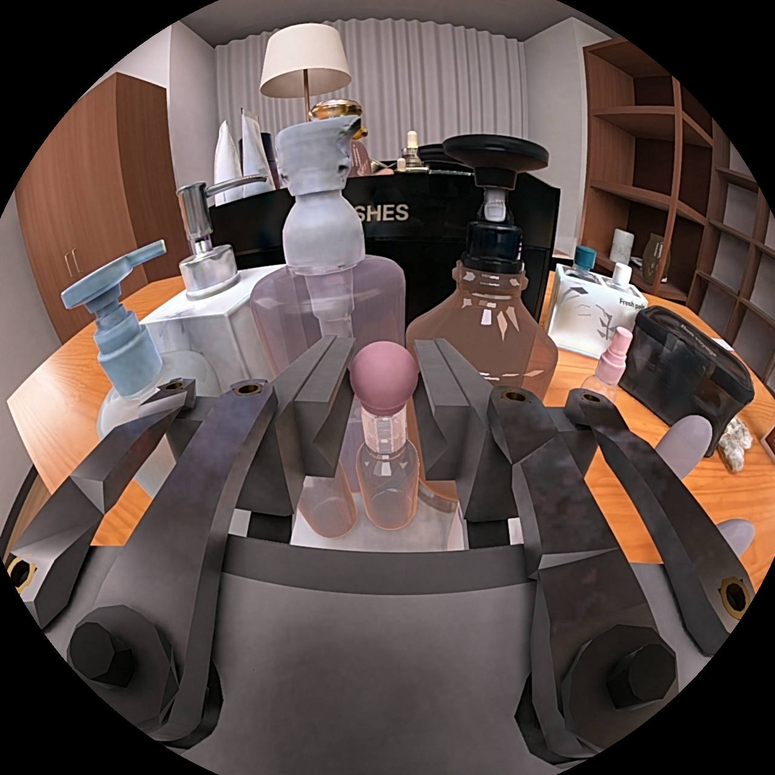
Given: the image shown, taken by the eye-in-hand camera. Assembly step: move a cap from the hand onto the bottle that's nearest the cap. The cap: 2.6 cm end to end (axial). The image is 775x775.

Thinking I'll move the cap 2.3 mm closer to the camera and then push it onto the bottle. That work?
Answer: No. Swing the cap's top 4° left and 10° farther from the camera, pivoting on its lower end. Then make that move, and slide it straight on.
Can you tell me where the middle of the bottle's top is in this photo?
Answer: (383, 404)
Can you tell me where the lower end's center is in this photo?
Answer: (383, 397)
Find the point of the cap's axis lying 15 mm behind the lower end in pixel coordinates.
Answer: (384, 371)
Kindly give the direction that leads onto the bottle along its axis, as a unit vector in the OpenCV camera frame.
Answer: [0.04, 0.77, 0.63]
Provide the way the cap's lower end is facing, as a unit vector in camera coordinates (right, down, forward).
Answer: [-0.03, 0.66, 0.75]
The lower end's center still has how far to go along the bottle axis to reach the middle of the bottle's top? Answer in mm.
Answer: 2.0 mm
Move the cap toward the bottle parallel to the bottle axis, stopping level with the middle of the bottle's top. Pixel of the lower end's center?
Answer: (383, 401)
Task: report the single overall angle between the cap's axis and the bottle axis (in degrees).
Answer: 10
